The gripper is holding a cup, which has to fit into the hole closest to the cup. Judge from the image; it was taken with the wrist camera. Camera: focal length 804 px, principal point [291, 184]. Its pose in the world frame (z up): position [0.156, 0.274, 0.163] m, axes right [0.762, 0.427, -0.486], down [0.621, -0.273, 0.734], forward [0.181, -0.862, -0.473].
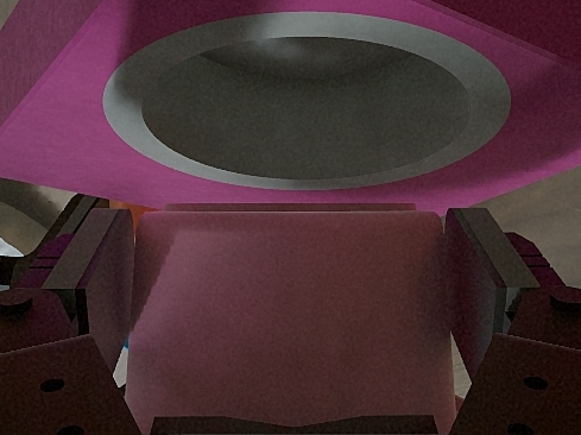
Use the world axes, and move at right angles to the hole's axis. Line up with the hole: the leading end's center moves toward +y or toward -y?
+y

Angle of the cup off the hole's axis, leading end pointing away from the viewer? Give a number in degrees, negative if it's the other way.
-19

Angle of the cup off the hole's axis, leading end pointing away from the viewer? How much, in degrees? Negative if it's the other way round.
-19

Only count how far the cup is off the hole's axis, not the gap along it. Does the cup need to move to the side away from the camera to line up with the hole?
No

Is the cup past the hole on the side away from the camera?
Yes

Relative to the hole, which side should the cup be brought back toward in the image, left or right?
Right

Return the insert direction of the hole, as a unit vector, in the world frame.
[-0.51, -0.05, -0.86]

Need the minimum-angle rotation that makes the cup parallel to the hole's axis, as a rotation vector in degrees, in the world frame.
[-15, -9, 9]
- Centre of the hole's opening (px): [306, 121]
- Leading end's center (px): [289, 203]
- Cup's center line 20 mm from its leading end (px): [290, 307]
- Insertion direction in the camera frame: [0.00, -0.94, 0.35]
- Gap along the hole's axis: 15 mm
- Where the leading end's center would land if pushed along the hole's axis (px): [290, 133]
